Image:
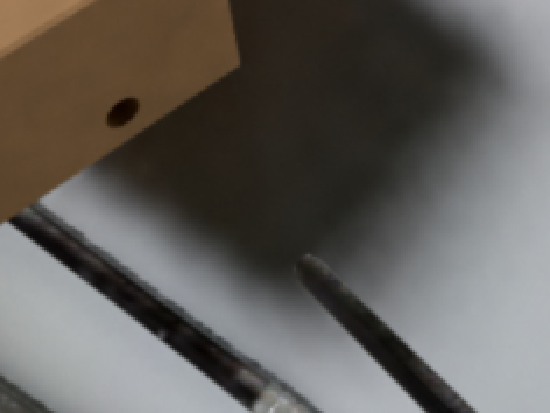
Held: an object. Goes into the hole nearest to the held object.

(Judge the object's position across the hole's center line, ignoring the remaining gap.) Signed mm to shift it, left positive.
3.2 mm
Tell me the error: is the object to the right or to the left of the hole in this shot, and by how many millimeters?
To the right, 3.2 millimeters
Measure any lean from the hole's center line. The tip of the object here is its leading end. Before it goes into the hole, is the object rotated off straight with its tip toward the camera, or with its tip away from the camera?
It's rotated with its tip away from the camera.
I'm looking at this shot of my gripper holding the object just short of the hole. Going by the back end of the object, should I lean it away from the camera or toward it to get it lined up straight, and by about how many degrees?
Away from the camera, 11°
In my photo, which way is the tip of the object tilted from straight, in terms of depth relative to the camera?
Away from the camera
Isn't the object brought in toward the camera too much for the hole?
Yes
